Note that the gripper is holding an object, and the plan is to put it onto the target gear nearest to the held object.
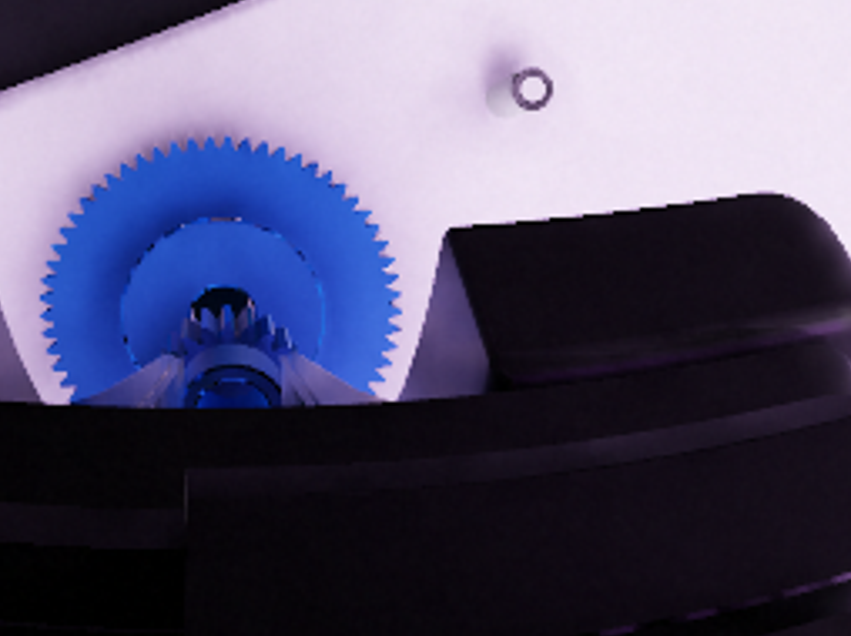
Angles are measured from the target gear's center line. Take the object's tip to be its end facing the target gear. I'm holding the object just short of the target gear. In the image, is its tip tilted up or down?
Up
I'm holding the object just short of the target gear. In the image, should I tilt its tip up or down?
Down
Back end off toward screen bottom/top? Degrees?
Toward screen bottom, 10°
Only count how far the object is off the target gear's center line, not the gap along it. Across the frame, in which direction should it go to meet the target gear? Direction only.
left
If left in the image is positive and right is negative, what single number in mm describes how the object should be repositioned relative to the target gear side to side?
+0.9 mm
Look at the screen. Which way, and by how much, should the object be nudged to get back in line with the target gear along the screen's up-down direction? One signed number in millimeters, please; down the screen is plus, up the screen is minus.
-8.0 mm
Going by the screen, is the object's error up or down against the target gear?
The error is down on the screen.
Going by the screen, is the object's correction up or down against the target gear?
The correction is up on the screen.
